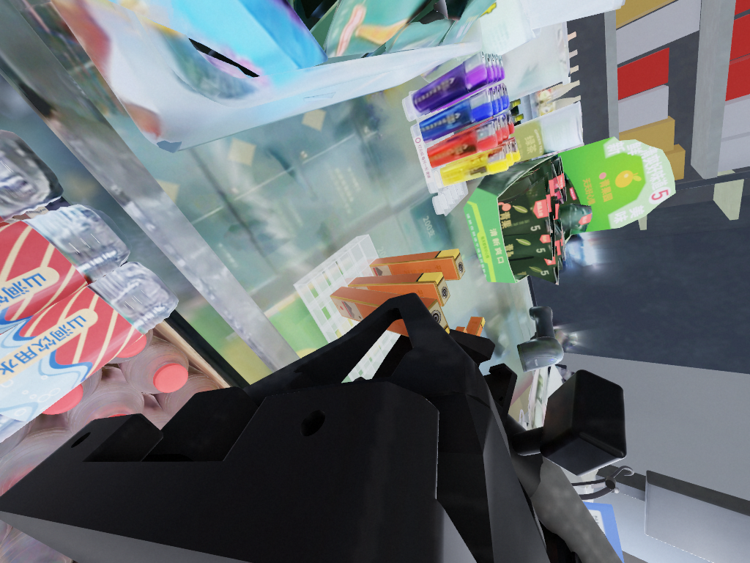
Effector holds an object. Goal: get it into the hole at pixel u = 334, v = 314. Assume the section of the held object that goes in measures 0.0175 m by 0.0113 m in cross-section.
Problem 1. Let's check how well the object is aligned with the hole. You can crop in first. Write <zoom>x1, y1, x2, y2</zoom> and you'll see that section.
<zoom>310, 220, 430, 340</zoom>
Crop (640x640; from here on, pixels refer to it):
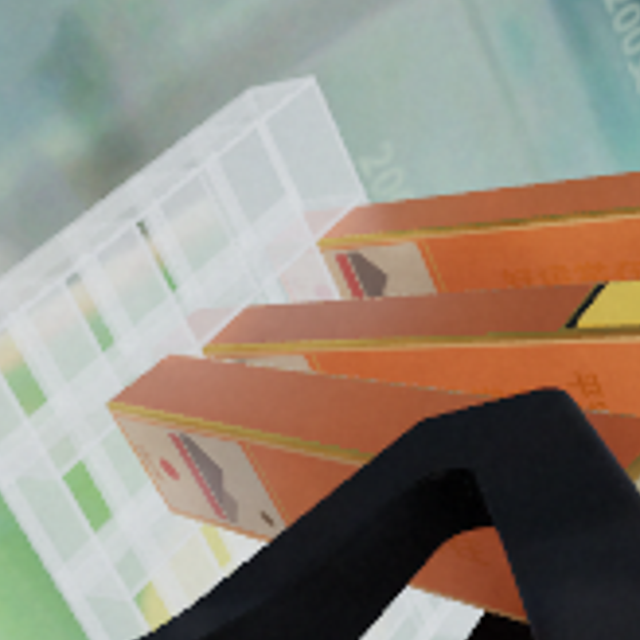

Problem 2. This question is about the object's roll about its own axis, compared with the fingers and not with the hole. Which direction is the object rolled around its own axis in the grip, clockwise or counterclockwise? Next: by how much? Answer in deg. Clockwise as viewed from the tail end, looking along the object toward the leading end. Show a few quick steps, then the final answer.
Across its leading end, its midline runs from (136, 460) to (202, 406)
Square in the fingers, that would run from (135, 459) to (203, 407)
So it's rolled about 1° counterclockwise
=> counterclockwise, 1°

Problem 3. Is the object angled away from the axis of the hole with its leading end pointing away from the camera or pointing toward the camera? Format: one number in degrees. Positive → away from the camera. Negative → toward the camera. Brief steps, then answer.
If it were straight, the object would be seen about 42° from end-on
It's seen about 31° from end-on
Its tail end leans 42 - 31 = 11° toward the camera, so its leading end points away from the camera
=> 11

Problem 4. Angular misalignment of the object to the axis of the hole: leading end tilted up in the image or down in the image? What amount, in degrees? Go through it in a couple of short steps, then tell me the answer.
Leading end at (170, 433)
30 mm back along its center line: (309, 464)
If it were straight, that would be at (350, 437)
The difference has a component of 29.3 px down in the image
At about 9.16 px/mm, that's 29.3 / 9.16 = 3.2 mm
Its tail end leans asin(3.2 / 30) = 6° that way, so its leading end points up in the image
=> up, 6°

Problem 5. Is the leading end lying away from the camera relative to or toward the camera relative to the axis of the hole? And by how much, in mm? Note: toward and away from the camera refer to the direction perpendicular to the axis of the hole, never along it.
away, 0.6 mm

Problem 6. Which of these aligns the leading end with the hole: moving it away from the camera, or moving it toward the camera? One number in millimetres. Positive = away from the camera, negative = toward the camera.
-0.6

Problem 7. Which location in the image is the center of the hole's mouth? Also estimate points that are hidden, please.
(130, 503)

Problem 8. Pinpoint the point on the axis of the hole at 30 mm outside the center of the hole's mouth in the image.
(303, 516)

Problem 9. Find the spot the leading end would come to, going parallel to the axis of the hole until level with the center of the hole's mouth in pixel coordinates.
(139, 432)
